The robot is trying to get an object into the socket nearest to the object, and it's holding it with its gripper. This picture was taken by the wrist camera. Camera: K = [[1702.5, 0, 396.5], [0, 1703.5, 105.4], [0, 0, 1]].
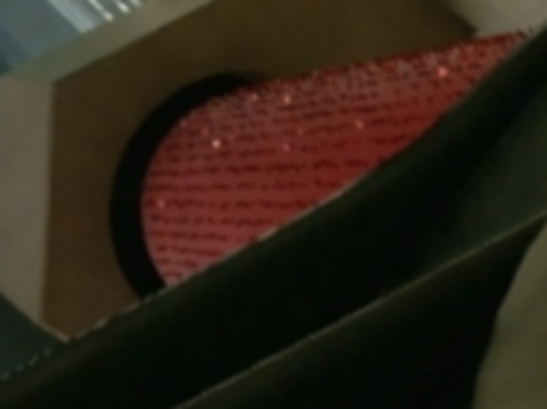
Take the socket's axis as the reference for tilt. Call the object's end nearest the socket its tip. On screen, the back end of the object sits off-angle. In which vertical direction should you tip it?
Down
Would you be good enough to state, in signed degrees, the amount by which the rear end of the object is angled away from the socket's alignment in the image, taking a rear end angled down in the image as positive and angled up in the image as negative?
-5°
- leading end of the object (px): (254, 208)
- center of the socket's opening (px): (246, 209)
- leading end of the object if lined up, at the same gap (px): (250, 210)
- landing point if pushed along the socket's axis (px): (250, 206)
